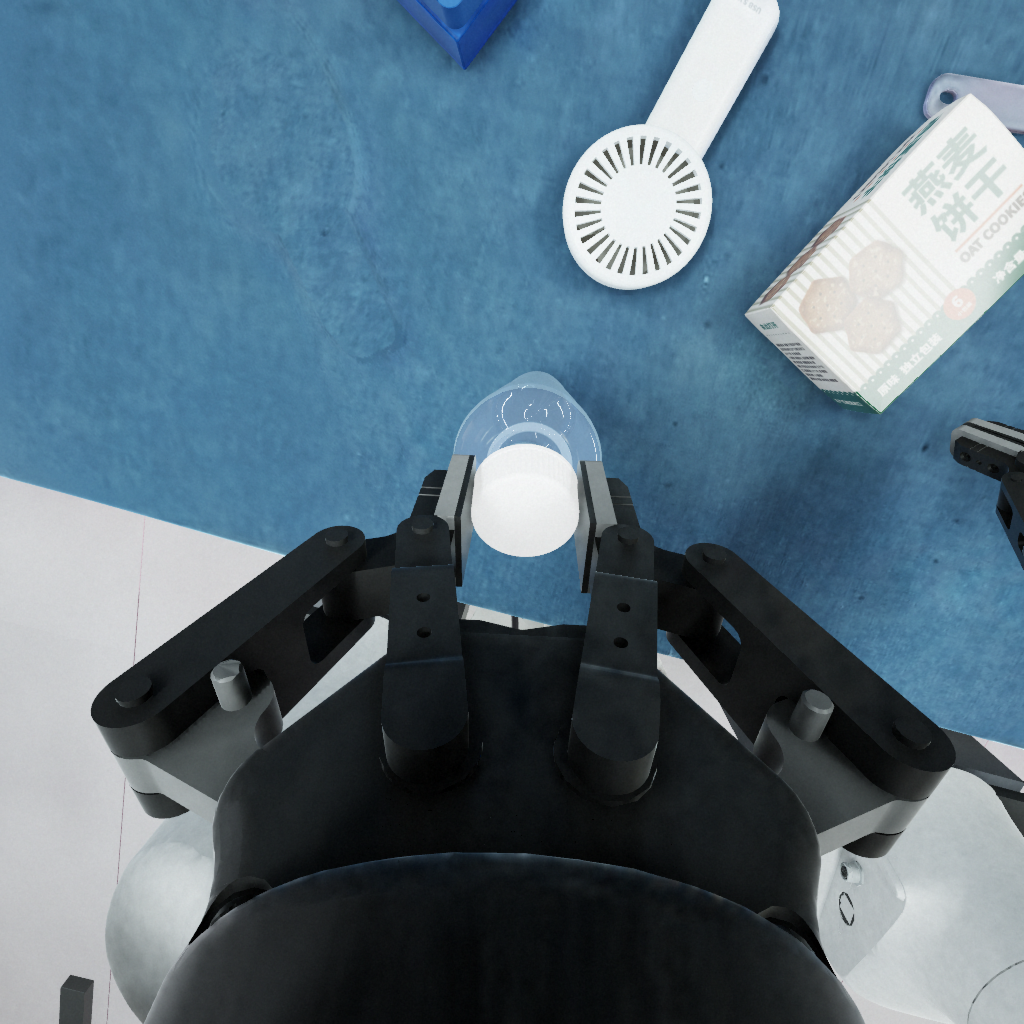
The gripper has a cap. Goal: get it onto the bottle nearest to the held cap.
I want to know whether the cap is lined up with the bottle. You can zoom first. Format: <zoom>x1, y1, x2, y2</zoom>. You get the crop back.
<zoom>390, 370, 600, 580</zoom>
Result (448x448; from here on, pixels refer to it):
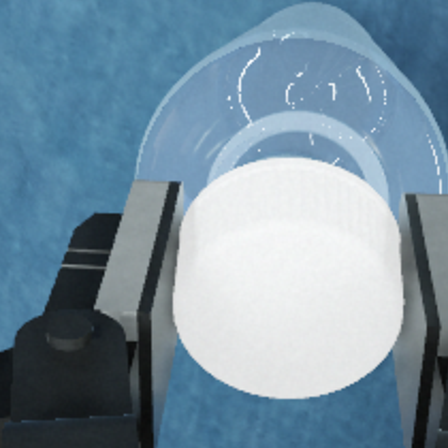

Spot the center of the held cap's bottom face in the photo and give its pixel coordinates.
(289, 252)

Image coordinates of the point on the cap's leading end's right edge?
(401, 252)

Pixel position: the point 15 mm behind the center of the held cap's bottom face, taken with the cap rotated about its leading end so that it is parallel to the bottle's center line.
(285, 277)

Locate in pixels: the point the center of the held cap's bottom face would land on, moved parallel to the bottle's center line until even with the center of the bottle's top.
(295, 207)

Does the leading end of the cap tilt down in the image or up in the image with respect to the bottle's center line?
Up

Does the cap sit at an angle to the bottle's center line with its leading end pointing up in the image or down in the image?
Up

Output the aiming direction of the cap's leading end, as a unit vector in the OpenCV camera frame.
[0.03, -0.63, 0.78]

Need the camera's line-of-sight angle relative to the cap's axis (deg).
37°

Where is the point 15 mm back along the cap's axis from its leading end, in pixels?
(287, 319)

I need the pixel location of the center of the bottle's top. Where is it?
(296, 205)

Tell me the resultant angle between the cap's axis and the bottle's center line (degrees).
24°
